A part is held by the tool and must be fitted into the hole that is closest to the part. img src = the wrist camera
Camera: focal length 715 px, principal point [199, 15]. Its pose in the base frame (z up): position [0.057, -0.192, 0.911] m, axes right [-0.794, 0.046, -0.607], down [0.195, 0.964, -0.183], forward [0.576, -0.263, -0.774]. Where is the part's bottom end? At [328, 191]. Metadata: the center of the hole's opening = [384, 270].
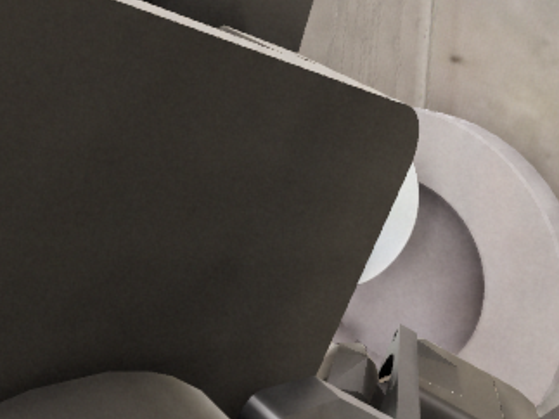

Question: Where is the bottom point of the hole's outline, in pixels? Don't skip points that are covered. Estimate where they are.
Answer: [403, 376]

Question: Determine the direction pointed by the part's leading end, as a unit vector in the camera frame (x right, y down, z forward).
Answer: [0.58, 0.23, 0.78]

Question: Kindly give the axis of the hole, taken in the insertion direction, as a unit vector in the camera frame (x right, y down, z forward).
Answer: [0.61, 0.18, 0.77]

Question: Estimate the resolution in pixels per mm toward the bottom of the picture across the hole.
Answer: 2.7

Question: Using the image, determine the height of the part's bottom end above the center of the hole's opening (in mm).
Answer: 8.5 mm

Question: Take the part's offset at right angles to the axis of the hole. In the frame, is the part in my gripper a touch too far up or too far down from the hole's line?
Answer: up

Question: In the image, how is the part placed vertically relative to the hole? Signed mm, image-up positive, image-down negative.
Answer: +32.2 mm

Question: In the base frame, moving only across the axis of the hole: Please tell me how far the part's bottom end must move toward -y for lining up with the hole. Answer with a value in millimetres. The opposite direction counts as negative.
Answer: -31.0

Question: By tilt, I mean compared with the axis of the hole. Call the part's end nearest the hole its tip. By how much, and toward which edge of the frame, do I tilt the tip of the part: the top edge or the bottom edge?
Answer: 2° toward the top edge

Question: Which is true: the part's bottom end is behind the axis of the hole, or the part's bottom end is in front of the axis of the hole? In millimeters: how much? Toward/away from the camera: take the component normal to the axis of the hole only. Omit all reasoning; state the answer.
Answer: Behind, 14.4 mm

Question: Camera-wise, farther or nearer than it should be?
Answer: Farther

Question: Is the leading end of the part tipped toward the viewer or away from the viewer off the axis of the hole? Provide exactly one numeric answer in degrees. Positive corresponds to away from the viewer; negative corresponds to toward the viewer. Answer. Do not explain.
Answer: 2

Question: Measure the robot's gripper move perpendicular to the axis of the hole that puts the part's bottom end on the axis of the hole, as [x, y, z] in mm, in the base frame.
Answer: [-16.9, 31.0, 0.0]

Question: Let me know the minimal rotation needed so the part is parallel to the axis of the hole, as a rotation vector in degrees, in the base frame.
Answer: [-3, 2, 0]
